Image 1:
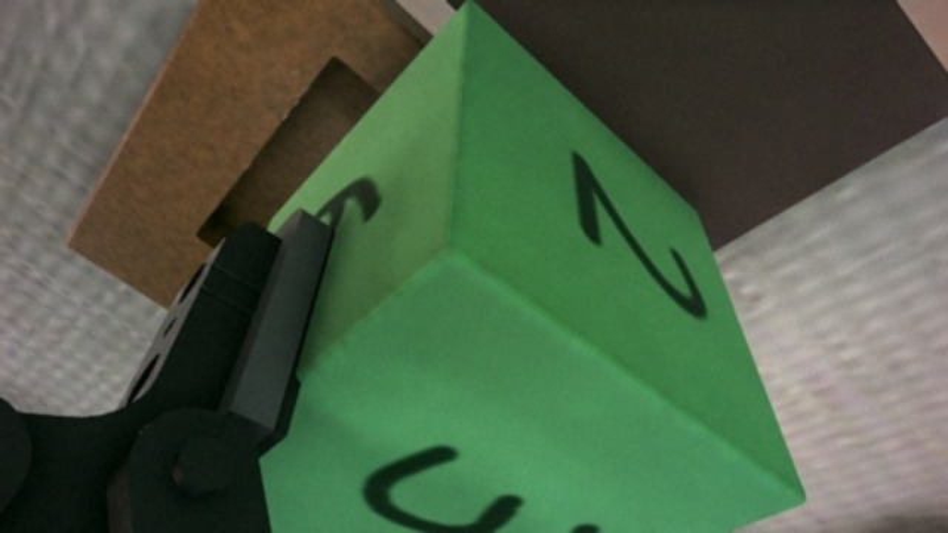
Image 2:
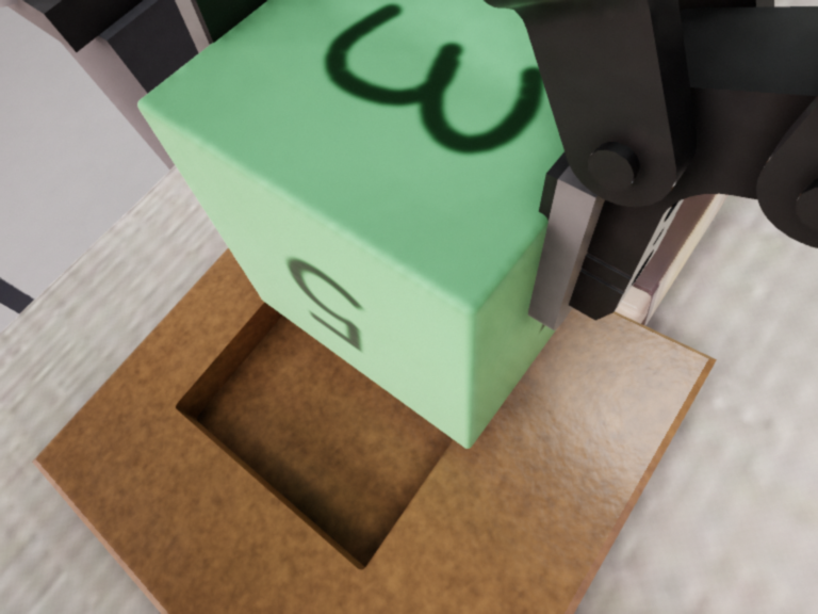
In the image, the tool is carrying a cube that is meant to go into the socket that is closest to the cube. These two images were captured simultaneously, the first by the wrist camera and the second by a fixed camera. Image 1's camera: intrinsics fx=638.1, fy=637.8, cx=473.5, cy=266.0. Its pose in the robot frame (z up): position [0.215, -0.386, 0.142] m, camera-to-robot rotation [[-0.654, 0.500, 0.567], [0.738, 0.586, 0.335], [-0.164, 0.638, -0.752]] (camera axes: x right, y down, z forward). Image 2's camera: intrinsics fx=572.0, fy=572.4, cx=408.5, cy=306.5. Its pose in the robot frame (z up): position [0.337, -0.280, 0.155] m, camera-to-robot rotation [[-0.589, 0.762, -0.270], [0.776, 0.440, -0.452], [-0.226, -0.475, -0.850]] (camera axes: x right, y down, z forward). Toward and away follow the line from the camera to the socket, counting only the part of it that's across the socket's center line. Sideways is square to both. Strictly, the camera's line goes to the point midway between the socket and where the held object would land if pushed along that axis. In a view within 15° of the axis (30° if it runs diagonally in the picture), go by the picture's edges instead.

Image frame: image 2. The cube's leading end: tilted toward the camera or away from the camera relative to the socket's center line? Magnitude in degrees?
away, 4.5°
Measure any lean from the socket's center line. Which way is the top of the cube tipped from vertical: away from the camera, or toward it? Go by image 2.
toward
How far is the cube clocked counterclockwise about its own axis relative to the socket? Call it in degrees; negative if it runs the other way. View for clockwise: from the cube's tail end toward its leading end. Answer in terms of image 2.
-1.0
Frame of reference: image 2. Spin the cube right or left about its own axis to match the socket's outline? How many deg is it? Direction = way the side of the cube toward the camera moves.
right, 1.0°
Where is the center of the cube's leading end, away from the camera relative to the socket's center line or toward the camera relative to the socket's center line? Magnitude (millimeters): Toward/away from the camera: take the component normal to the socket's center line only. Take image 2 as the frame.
away, 6.5 mm
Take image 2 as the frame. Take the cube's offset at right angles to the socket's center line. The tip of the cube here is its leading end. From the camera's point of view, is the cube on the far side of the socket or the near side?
The far side
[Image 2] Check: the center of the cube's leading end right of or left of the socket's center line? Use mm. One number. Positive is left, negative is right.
-33.2
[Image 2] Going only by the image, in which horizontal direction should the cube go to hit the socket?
Leftward
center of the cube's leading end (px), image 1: (481, 215)
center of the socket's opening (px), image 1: (373, 246)
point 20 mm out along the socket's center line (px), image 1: (348, 300)
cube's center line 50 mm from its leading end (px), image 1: (475, 407)
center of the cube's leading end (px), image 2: (437, 274)
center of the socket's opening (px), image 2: (344, 369)
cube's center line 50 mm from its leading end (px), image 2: (425, 131)
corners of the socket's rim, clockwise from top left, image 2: (331, 224), (530, 327), (362, 572), (173, 407)
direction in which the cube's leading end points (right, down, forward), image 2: [0.09, 0.47, 0.88]
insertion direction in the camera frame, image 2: [0.23, 0.48, 0.85]
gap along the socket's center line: 8.0 mm
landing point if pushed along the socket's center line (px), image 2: (442, 289)
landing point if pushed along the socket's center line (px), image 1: (486, 195)
